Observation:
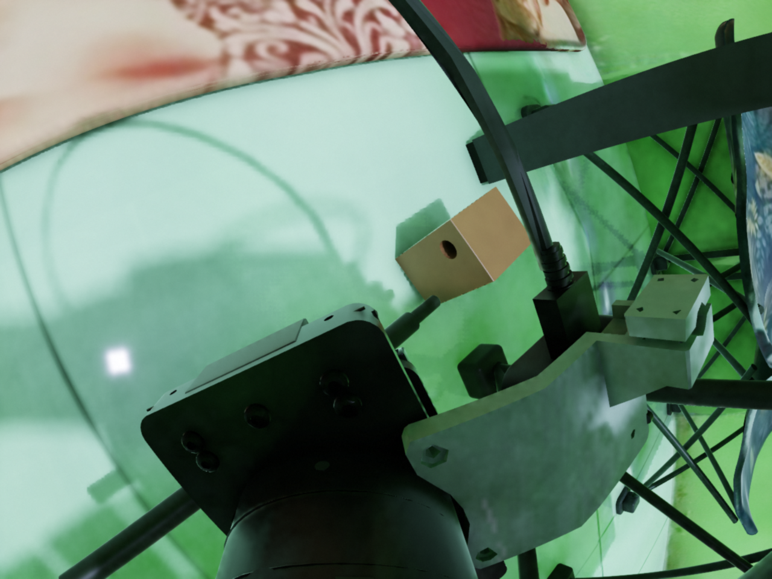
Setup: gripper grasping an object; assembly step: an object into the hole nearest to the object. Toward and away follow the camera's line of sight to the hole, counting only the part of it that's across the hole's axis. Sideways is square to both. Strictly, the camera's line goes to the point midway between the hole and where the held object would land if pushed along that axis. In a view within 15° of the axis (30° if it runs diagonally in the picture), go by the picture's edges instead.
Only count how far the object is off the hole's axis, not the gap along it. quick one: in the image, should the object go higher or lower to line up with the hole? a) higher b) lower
a

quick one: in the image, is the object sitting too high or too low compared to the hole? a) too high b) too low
b

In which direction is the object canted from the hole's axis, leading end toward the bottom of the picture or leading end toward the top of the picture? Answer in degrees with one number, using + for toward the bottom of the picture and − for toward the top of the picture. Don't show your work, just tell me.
1

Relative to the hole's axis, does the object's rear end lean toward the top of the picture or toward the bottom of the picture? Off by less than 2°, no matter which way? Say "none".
none

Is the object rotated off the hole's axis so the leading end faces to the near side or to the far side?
Far side

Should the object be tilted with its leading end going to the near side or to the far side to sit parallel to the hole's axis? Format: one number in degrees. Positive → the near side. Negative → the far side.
6
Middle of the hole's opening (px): (448, 249)
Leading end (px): (435, 300)
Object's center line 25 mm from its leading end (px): (409, 323)
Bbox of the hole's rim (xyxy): [439, 240, 456, 259]
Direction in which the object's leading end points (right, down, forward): [0.66, -0.48, 0.58]
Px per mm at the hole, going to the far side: 1.1
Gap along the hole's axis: 26.3 mm
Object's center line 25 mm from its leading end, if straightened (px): (407, 325)
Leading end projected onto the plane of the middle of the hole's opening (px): (462, 276)
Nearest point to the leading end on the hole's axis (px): (420, 272)
